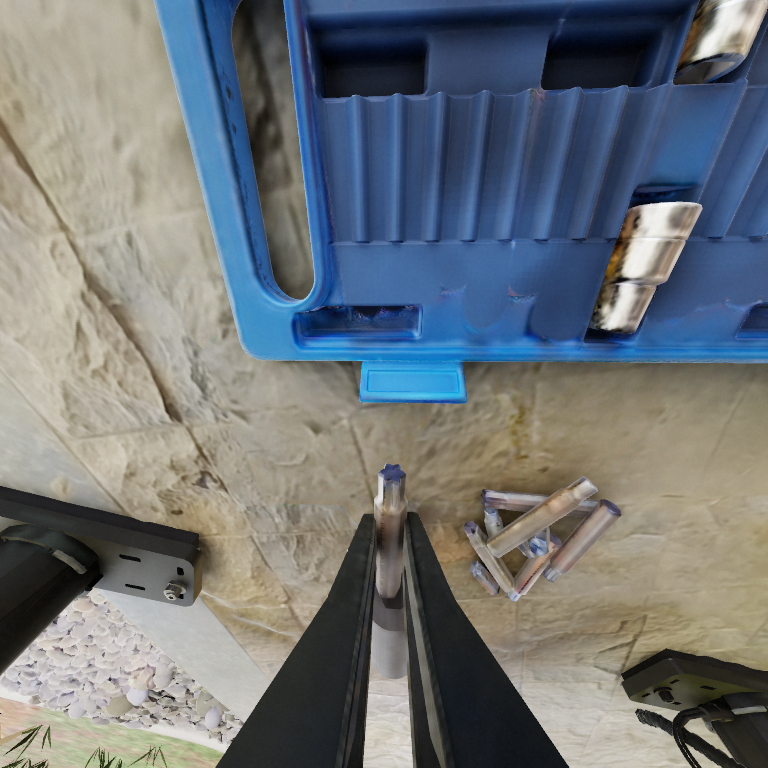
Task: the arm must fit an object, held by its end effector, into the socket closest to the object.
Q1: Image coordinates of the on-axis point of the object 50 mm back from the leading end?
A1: x=390, y=520
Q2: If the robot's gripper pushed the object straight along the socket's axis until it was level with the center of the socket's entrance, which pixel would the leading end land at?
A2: x=387, y=586
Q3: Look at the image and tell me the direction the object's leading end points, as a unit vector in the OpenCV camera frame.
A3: [-0.01, 0.86, 0.51]
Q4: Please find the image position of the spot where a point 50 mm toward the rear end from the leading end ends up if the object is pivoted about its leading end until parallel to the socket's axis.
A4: x=387, y=506
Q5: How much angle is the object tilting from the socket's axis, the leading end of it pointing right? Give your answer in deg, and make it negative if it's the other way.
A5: -1
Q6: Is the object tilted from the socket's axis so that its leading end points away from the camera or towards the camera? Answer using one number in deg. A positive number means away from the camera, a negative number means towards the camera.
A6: +6
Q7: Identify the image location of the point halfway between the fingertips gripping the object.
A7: x=390, y=523
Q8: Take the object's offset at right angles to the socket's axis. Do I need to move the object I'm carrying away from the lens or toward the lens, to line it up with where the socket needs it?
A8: I need to move it toward the lens.
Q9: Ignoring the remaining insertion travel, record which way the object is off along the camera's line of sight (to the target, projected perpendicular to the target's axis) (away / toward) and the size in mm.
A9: Away, 1.9 mm
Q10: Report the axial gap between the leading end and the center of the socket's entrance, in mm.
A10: 0.8 mm
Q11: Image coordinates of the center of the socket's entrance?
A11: x=394, y=591
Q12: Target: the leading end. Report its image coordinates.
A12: x=387, y=585
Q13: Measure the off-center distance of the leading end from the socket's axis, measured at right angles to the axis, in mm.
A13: 3.4 mm
